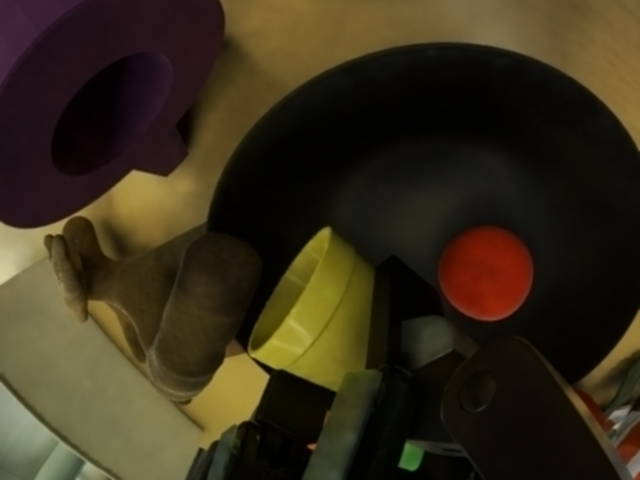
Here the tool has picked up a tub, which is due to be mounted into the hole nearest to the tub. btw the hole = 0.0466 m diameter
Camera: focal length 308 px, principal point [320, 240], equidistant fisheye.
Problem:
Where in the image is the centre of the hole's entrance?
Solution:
[115, 117]

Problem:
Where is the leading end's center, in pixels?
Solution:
[286, 288]

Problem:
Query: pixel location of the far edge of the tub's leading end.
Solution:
[279, 280]

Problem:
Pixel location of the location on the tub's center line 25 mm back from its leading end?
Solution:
[354, 329]

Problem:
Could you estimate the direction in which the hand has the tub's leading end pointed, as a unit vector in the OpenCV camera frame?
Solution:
[-0.82, -0.55, -0.17]

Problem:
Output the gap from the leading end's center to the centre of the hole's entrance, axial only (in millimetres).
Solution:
72 mm

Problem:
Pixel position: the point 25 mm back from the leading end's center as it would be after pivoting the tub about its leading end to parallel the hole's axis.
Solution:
[344, 338]

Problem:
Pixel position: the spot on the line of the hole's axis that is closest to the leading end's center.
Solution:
[288, 289]

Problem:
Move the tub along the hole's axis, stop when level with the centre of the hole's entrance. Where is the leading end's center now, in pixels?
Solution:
[117, 121]

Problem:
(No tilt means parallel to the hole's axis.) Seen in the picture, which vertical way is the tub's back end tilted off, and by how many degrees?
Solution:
Up, 10°

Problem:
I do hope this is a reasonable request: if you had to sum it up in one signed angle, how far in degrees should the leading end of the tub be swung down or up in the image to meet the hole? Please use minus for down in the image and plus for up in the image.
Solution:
+10°

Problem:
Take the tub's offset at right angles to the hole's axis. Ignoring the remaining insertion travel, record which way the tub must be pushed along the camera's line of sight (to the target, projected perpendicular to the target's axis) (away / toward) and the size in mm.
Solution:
Toward, 2 mm

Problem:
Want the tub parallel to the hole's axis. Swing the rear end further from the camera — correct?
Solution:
Yes

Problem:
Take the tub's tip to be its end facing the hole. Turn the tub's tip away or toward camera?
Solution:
toward

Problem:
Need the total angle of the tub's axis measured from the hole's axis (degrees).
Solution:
11 degrees
